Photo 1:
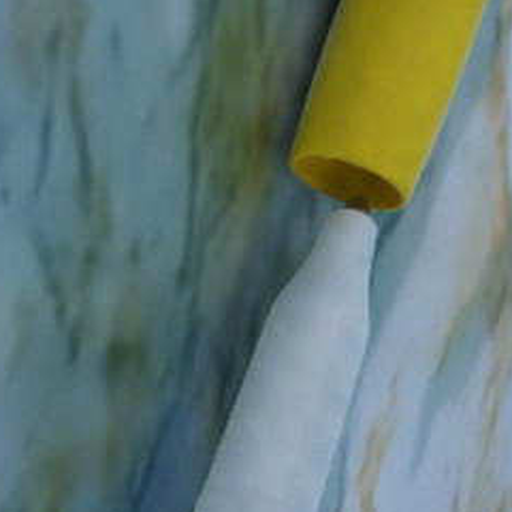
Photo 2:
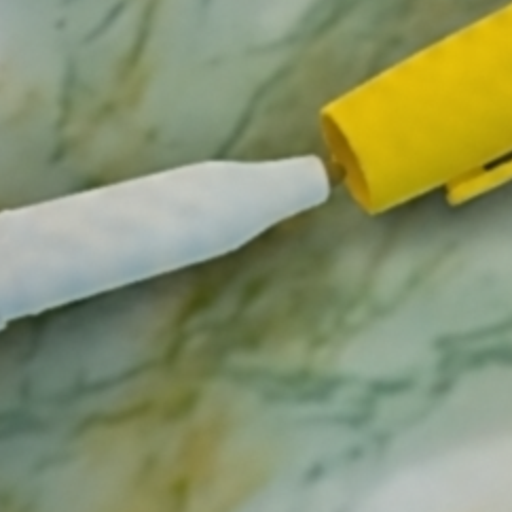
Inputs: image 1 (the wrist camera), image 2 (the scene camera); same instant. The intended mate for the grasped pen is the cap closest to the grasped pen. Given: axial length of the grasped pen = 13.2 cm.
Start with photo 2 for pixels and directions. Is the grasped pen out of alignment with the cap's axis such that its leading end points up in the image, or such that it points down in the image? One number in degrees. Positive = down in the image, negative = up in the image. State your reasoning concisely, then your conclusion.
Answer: Leading end at [346, 170]
20 mm back along its center line: [131, 231]
If it were straight, that would be at [147, 272]
The difference has a component of 44.0 px up in the image
At about 11.55 px/mm, that's 44.0 / 11.55 = 3.8 mm
Its rear end leans asin(3.8 / 20) = 11° that way, so its leading end points down in the image
=> 11

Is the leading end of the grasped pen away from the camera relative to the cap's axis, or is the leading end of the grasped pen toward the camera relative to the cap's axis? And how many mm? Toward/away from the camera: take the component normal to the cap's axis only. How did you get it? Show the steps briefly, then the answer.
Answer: Photo 2: leading end at [346, 170], cap at [346, 162]
Photo 1: leading end at [362, 197], cap at [347, 183]
Let g be the gap along the axis, d the offset away from photo 2's camera, and s the offset downward in photo 2
s ≈ 0.6 mm
In photo 2 it looks 0.3 mm out along the axis: 0.98 g + 0.2 d = 0.3
In photo 1 it looks 1.5 mm across the axis (right is positive): -0.98 d + 0.18 s = 1.5
Solving: g = 0.6 mm, d = -1.4 mm
=> toward, 1.4 mm

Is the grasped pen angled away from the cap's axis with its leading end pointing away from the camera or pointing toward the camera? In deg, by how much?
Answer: away, 3 deg
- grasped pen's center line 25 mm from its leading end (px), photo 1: [272, 465]
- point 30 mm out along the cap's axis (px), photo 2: [51, 314]
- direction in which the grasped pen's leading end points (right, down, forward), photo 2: [0.95, -0.29, 0.15]
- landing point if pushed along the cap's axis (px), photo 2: [352, 167]
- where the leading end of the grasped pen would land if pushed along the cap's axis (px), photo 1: [364, 190]

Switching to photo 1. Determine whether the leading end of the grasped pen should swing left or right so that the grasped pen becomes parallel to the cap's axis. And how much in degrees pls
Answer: right, 1 deg

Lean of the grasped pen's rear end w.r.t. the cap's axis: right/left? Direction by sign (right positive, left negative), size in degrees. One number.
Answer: 1

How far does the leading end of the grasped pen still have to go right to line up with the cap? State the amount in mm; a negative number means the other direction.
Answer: -1.5

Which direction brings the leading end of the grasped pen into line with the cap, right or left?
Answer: left

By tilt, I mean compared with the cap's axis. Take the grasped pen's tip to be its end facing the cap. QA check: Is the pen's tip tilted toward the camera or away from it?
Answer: The tip is tilted 11° away from the camera.

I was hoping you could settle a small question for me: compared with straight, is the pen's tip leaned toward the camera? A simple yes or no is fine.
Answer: No
